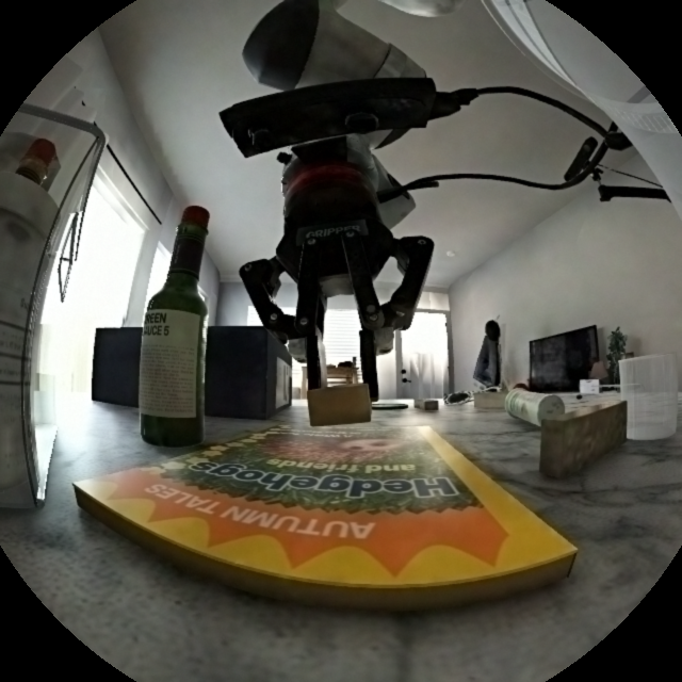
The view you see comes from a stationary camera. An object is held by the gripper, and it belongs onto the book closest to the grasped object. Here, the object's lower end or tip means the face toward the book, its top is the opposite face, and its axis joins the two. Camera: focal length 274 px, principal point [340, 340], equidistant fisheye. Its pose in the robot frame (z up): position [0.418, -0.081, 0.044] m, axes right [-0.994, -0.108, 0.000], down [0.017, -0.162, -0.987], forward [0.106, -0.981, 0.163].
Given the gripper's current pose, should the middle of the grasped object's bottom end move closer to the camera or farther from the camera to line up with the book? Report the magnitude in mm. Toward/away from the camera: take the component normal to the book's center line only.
Hard to tell from this view: somewhere between 14 mm closer and 4 mm closer. A closer look or another angle would help.

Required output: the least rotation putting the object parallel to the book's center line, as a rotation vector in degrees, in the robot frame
[2, -6, 0]

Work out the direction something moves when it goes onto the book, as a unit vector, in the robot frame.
[0.00, 0.00, -1.00]

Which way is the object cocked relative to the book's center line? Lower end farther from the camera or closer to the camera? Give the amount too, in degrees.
1° farther

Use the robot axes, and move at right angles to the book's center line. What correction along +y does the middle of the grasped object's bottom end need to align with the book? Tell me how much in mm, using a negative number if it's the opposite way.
+11

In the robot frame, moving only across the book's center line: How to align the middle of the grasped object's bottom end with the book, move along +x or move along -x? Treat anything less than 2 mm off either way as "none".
+x

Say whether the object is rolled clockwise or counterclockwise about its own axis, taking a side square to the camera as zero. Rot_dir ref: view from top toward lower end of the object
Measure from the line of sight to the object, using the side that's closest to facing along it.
Clockwise

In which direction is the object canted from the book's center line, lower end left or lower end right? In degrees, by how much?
6° right

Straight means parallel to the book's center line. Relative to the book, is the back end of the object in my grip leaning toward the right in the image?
No

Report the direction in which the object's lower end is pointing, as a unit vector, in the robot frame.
[-0.10, -0.03, -0.99]

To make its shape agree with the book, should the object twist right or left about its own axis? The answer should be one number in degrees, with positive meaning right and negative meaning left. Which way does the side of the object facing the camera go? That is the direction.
-2

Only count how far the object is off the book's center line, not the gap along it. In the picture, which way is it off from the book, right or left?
right

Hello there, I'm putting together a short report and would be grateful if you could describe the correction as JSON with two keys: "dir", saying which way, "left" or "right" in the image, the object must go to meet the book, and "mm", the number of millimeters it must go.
{"dir": "left", "mm": 8}
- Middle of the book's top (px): [333, 454]
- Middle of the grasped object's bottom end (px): [348, 413]
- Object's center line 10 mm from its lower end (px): [346, 395]
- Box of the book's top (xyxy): [71, 424, 579, 549]
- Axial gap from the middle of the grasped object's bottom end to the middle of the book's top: 20 mm
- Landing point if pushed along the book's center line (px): [348, 449]
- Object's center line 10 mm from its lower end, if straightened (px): [348, 395]
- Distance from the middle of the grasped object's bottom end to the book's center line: 13 mm
